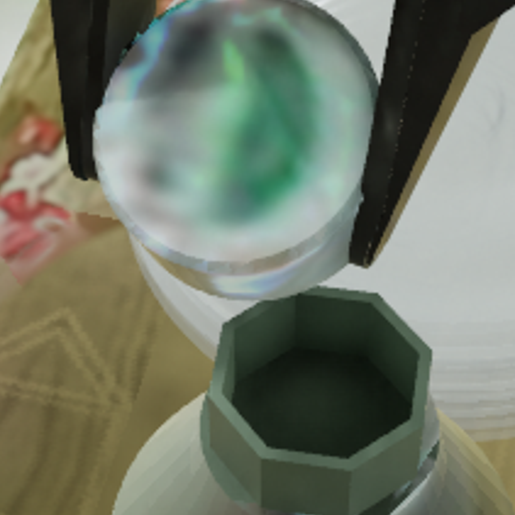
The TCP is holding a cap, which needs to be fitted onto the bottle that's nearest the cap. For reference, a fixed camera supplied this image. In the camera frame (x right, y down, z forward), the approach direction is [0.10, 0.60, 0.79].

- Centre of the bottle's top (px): [320, 372]
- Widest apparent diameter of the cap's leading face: 280 px
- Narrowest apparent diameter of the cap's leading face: 264 px
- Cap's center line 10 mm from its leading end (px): [240, 136]
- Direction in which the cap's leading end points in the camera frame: [0.27, 0.25, 0.93]
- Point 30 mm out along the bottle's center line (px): [326, 205]
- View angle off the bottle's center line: 33°
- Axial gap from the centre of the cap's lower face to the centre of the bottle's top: 19 mm
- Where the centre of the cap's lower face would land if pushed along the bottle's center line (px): [257, 266]
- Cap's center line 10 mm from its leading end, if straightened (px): [256, 104]
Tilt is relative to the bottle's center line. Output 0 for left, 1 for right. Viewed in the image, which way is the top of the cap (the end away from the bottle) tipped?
0
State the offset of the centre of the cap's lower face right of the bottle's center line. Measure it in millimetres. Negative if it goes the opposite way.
-7
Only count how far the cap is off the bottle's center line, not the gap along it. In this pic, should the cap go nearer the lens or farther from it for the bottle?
Nearer
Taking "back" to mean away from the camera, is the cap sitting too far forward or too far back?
too far back
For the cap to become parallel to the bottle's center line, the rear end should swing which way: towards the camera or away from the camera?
Away
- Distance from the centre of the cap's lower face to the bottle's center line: 16 mm
